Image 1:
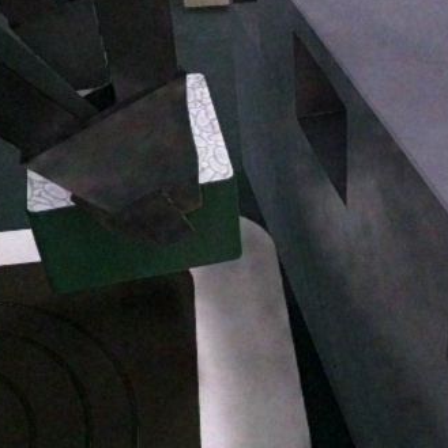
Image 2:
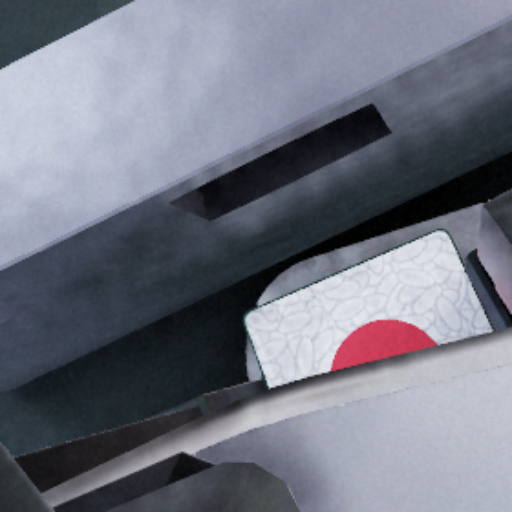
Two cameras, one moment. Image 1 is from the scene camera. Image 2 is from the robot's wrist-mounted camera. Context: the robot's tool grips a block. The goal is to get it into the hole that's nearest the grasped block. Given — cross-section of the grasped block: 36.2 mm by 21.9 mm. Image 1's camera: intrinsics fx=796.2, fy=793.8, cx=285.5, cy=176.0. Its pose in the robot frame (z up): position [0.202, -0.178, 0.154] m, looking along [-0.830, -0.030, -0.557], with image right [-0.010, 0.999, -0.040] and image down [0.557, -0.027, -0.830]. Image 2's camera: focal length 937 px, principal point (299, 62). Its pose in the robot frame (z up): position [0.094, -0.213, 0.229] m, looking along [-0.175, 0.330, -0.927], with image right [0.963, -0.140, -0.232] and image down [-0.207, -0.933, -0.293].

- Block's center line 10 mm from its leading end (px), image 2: (371, 332)
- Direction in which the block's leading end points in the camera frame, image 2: [-0.37, -0.86, 0.36]

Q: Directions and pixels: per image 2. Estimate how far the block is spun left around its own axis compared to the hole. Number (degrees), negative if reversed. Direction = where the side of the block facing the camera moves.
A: -7
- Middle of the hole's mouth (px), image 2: (285, 166)
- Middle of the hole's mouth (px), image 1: (318, 113)
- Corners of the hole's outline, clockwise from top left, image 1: (292, 27), (346, 106), (346, 210), (296, 119)
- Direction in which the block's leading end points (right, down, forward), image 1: [0.97, -0.17, 0.17]
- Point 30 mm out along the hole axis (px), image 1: (172, 137)
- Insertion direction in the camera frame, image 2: [-0.39, -0.85, 0.36]
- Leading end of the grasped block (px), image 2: (347, 276)
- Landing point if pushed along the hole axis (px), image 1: (320, 144)
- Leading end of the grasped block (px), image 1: (223, 161)
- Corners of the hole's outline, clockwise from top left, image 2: (166, 202), (372, 101), (392, 133), (211, 221)

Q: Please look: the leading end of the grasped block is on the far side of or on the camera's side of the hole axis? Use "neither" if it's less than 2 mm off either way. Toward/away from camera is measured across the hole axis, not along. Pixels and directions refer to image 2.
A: Far side

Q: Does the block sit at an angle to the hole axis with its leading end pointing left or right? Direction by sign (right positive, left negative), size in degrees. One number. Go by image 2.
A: +1

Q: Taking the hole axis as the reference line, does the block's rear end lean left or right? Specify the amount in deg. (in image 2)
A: 1° left

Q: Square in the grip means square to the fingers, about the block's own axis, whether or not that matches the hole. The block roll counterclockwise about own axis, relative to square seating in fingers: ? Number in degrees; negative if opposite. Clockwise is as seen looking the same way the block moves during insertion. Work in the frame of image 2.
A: -9
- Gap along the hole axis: 21 mm
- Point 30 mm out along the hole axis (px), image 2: (356, 331)
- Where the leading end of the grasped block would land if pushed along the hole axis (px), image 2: (301, 170)
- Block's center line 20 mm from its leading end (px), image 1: (124, 178)
